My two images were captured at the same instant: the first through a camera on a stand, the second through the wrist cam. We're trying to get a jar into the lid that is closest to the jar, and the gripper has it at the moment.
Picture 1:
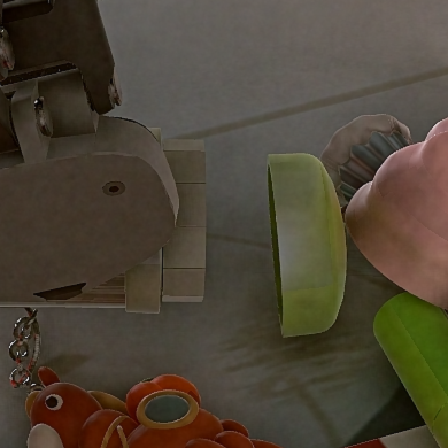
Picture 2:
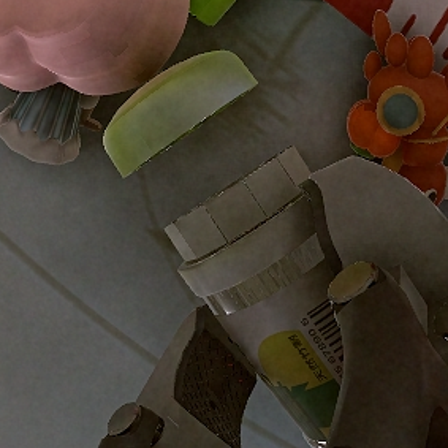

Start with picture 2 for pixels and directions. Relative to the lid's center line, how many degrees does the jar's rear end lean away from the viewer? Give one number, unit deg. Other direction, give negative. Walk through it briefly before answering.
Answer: Leading end at [229, 186]
30 mm back along its center line: [296, 288]
If it were straight, that would be at [299, 282]
The difference has a component of 3.7 px toward the viewer
At about 1.35 px/mm, that's 3.7 / 1.35 = 2.7 mm
Its rear end leans asin(2.7 / 30) = 5° that way, so its leading end points away from the viewer
Answer: -5
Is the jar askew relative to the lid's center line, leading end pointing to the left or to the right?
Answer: Right
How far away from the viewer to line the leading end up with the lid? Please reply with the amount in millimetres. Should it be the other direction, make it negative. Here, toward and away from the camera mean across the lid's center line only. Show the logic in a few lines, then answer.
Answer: Picture 2: leading end at [229, 186], lid at [190, 130]
Picture 1: leading end at [202, 220], lid at [275, 245]
Let g be the gap along the axis, d the offset away from picture 2's camera, and s the offset to the right in picture 2
s ≈ -0.2 mm
In picture 2 it looks 16.2 mm out along the axis: 1.0 g + 0.02 d = 16.2
In picture 1 it looks -7.0 mm across the axis (down is positive): 0.56 d + 0.83 s = -7.0
Solving: g = 16.4 mm, d = -12.2 mm
Answer: 12.2
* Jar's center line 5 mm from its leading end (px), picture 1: [181, 220]
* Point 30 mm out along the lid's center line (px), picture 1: [148, 255]
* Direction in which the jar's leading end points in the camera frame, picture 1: [1.00, 0.01, 0.00]
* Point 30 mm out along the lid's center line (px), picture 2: [256, 222]
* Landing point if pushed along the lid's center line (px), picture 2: [189, 130]
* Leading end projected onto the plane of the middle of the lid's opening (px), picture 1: [274, 215]
